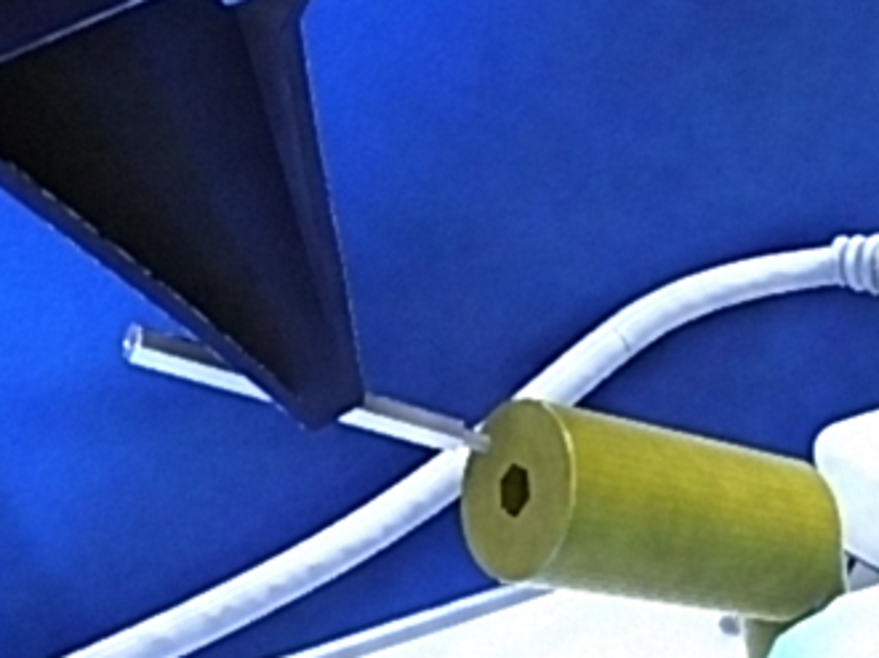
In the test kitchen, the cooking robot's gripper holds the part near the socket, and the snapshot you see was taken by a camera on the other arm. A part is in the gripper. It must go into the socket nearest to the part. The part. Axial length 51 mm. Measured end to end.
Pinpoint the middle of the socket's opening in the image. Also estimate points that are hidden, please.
(514, 490)
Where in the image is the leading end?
(486, 444)
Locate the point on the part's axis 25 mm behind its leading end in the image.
(324, 397)
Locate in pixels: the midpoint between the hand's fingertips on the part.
(328, 395)
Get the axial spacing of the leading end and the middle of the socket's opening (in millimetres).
2.8
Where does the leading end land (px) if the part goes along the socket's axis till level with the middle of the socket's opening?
(503, 447)
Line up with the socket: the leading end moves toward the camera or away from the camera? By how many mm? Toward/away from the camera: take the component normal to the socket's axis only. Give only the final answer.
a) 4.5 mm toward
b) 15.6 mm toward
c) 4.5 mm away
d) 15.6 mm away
a
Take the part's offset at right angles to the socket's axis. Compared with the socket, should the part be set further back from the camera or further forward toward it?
Further forward
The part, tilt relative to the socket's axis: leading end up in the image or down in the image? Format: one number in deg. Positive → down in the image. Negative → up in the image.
+4
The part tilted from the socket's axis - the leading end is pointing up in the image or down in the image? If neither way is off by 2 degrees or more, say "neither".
Down
